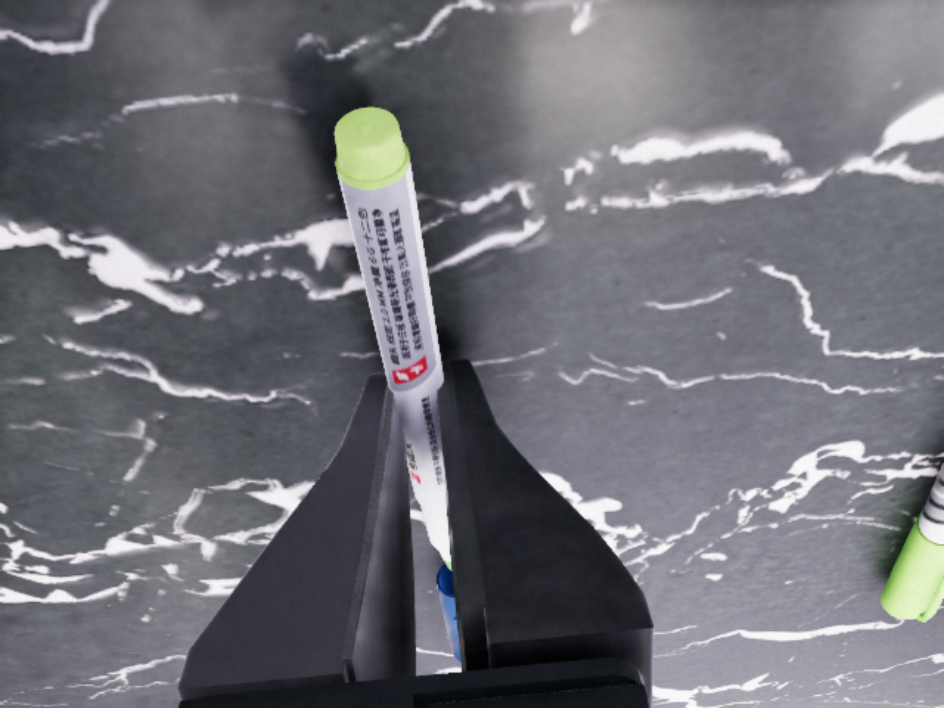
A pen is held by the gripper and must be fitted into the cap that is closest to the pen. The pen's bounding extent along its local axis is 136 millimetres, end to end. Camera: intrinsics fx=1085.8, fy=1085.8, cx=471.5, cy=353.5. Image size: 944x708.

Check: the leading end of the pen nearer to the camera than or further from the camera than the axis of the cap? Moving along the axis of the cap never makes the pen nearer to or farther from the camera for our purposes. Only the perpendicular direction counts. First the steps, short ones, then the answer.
Leading end at (453, 568), cap at (457, 577)
Gap along the axis ≈ 9.7 mm
Pushed straight in, it lands at (457, 587)
Its miss has a component of 9.2 px nearer to the camera
Scale that way ≈ 3.67 px/mm
Offset = 9.2 / 3.67 = 2.5 mm
Answer: nearer

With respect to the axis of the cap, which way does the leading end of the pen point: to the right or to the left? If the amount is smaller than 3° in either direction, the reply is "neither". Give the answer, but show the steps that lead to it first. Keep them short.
Leading end at (453, 568)
50 mm back along its center line: (431, 457)
If it were straight, that would be at (426, 452)
The difference has a component of 3.3 px to the right
At about 4.95 px/mm, that's 3.3 / 4.95 = 0.7 mm
Its back end leans asin(0.7 / 50) = 1° that way, so its leading end points to the left
Answer: neither

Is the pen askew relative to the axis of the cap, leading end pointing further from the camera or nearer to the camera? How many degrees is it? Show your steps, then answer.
If it were straight, the pen would be seen about 28° from end-on
It's seen about 27° from end-on
Its back end leans 28 - 27 = 1° nearer to the camera, so its leading end points further from the camera
Answer: further, 1°

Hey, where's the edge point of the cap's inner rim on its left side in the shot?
(439, 582)

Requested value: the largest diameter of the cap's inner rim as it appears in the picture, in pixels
38 px

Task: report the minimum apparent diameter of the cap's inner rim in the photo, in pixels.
34 px

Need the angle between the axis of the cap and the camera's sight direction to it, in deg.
28°

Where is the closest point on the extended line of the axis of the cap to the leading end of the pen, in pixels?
(453, 559)
